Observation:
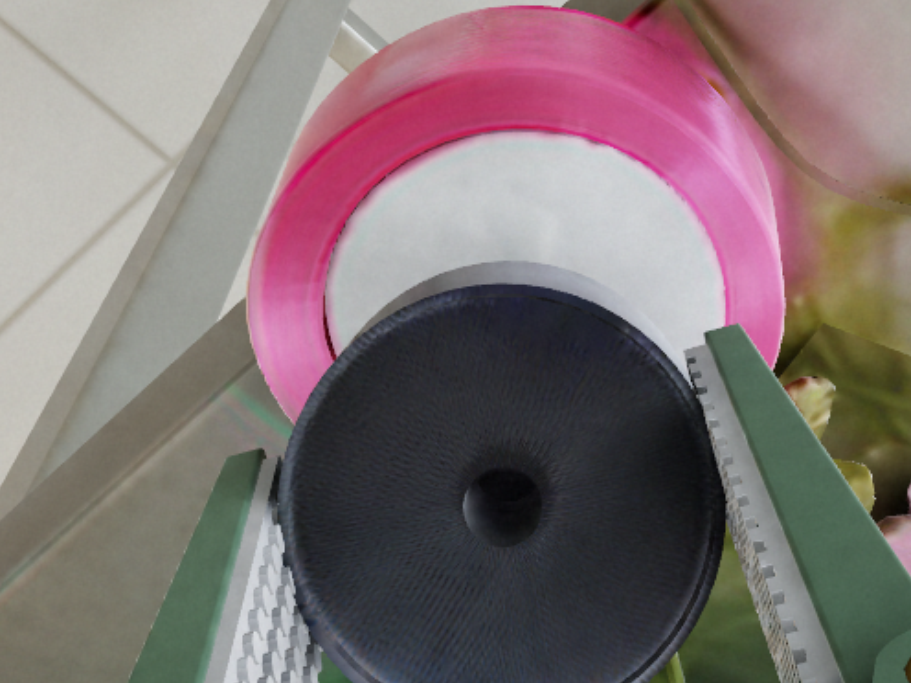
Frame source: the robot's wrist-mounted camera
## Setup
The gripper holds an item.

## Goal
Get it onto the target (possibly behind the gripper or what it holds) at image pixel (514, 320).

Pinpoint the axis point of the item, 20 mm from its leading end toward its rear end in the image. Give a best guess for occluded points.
(503, 502)
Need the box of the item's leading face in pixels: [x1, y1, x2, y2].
[311, 261, 706, 661]
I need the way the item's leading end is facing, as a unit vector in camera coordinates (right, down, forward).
[-0.02, 0.05, 1.00]
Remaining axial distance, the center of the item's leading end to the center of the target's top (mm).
31.4 mm
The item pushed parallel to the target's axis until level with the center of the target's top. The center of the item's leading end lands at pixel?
(520, 322)
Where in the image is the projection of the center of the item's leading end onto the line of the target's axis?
(502, 457)
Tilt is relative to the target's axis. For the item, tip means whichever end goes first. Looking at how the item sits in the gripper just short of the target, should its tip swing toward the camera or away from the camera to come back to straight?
Its tip should swing 25° toward the camera.
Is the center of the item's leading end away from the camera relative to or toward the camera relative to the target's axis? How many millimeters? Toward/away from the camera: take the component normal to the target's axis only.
away, 0.3 mm
